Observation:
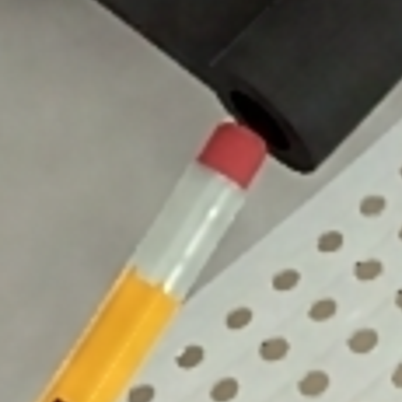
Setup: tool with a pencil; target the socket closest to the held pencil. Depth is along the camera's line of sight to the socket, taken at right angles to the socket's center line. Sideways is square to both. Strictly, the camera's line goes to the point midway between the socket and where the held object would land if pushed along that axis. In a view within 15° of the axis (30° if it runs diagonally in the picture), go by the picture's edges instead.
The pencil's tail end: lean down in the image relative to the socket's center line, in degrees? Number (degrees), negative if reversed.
15

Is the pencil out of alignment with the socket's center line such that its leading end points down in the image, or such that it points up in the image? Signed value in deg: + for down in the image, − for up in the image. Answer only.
-15

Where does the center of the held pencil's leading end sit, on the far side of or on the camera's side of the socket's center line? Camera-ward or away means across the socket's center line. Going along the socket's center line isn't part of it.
camera's side

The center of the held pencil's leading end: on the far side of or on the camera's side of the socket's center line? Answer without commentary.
camera's side

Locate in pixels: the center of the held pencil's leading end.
(247, 132)

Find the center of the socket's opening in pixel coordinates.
(259, 120)

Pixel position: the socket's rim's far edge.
(251, 128)

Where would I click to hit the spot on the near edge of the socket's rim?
(267, 112)

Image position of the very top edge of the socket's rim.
(230, 91)

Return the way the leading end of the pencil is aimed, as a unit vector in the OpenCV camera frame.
[0.54, -0.82, 0.21]

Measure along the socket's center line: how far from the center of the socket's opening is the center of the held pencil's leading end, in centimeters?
0.33 cm

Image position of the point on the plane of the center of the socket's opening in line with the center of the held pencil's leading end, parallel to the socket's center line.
(267, 112)

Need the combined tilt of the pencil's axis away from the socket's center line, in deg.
15°

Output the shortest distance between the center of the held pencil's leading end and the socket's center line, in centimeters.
0.49 cm
